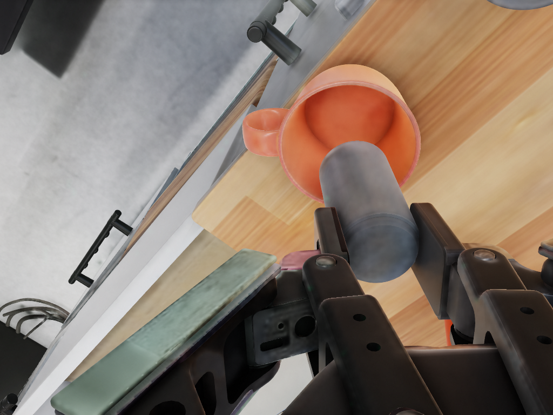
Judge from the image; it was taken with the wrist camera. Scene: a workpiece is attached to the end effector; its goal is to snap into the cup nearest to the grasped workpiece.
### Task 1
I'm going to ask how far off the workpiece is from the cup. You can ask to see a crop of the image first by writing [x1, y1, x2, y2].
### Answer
[210, 0, 500, 290]
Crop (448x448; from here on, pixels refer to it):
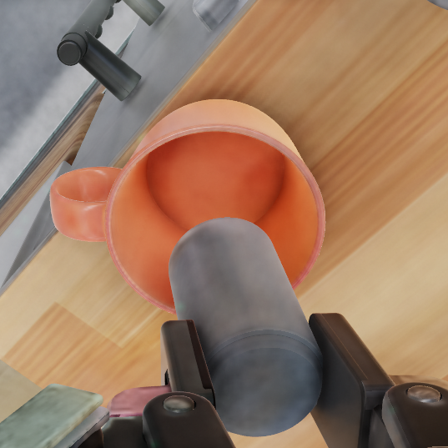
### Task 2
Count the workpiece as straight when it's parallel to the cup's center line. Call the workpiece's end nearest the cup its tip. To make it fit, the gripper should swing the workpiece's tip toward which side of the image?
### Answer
Right
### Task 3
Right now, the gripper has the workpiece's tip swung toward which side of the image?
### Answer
Left
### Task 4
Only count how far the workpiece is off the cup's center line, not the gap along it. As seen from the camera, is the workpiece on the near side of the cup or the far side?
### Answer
far
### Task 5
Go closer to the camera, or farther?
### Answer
Closer.
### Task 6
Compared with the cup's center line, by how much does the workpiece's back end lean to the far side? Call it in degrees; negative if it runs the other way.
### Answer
-1
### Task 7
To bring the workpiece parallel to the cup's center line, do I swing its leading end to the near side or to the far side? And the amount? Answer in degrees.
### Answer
1° to the near side
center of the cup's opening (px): (212, 230)
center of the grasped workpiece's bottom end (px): (221, 265)
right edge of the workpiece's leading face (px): (275, 262)
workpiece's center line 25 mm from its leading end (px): (237, 315)
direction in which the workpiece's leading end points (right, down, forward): [-0.02, -0.53, 0.84]
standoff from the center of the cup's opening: 7 mm
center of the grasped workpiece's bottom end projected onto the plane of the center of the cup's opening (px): (221, 251)
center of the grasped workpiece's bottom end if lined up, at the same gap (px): (211, 243)
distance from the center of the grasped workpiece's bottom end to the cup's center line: 7 mm
